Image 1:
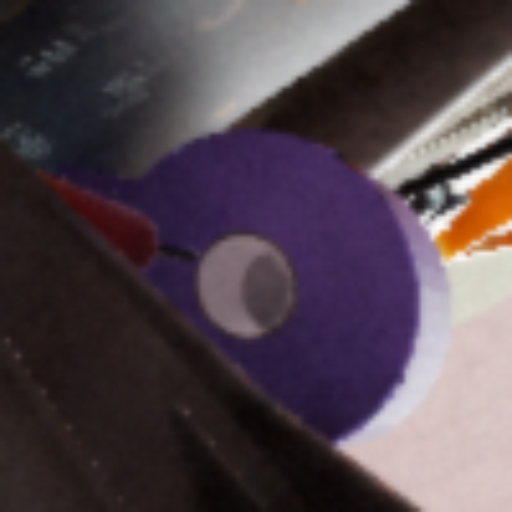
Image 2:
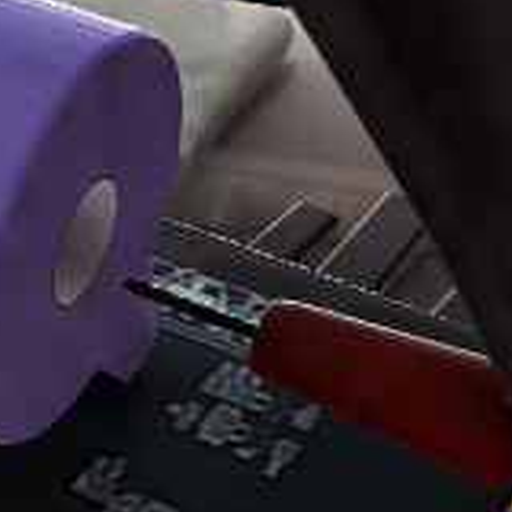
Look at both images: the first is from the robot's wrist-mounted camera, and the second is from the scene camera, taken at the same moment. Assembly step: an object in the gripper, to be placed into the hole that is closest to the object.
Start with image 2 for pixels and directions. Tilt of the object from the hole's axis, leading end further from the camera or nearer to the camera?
nearer

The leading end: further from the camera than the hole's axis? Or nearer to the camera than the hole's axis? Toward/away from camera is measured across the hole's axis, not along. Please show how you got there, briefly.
Image 2: leading end at (116, 279), hole at (86, 242)
Image 1: leading end at (197, 257), hole at (244, 285)
Let g be the gap along the axis, d the offset away from image 2's camera, and s the offset downward in image 2
s ≈ 2.1 mm
In image 2 it looks 3.6 mm out along the axis: 0.94 g + 0.34 d = 3.6
In image 1 it looks 5.7 mm out along the axis: 0.33 g + 0.94 d = 5.7
Solving: g = 1.9 mm, d = 5.4 mm
Answer: further

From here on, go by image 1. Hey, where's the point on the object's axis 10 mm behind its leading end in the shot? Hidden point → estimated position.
(150, 247)

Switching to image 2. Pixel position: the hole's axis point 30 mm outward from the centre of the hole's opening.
(421, 368)

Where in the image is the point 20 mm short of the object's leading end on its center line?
(335, 363)

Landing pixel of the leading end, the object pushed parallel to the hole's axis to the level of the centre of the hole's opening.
(96, 272)

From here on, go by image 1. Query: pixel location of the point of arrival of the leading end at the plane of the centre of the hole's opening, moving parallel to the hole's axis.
(203, 258)

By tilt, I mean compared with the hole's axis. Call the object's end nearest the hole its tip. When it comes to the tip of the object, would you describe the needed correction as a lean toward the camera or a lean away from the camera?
Away

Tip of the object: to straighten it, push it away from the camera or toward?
Away
